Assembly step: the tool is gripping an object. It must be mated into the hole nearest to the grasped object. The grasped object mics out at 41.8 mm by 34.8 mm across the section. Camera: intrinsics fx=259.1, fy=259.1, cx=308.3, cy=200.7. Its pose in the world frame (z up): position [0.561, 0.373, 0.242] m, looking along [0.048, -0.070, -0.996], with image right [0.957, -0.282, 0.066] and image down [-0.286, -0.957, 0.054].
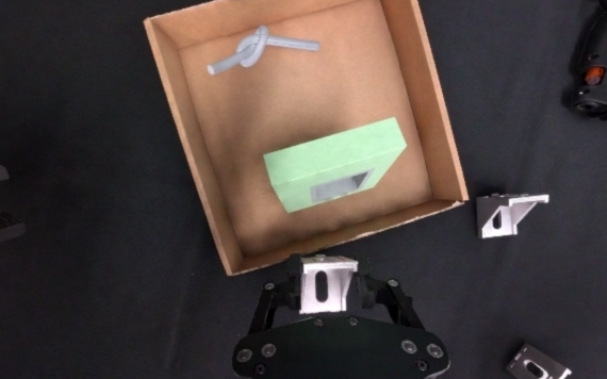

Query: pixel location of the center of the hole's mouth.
(339, 188)

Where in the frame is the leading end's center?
(324, 256)

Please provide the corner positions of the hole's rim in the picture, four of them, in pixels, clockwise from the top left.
(316, 187), (368, 171), (358, 189), (316, 201)

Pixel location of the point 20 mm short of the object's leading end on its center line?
(325, 285)

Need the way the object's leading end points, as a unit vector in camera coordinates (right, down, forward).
[-0.03, -0.99, 0.12]

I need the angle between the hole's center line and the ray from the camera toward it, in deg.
77

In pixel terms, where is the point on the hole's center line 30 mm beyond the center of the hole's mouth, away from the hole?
(352, 227)

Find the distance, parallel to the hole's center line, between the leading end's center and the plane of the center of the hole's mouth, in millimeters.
43.3 mm

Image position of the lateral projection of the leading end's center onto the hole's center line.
(359, 245)

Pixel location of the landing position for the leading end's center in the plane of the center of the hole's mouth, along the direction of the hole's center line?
(306, 198)

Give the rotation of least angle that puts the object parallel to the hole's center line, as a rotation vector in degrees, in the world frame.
[-6, 4, 15]

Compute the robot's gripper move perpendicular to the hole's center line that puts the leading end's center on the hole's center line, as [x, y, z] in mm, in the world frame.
[25.3, 0.5, 1.6]

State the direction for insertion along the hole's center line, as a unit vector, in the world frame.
[0.00, 0.96, -0.29]

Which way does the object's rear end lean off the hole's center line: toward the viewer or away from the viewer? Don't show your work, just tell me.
Away

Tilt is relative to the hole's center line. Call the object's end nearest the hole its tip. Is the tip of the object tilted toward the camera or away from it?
toward

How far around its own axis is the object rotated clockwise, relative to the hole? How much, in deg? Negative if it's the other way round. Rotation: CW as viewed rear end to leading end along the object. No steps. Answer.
8

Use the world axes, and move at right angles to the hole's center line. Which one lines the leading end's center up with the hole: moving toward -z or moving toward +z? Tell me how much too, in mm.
Unclear from this view: somewhere between 8.0 mm -z and 4.0 mm +z. I'd look again from closer, or from another side.

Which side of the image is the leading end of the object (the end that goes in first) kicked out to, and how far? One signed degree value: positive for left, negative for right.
-16°

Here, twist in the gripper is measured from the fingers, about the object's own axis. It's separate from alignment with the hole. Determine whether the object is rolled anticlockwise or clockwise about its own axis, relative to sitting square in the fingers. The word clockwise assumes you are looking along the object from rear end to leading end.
Clockwise

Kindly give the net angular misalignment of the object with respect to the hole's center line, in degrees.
16
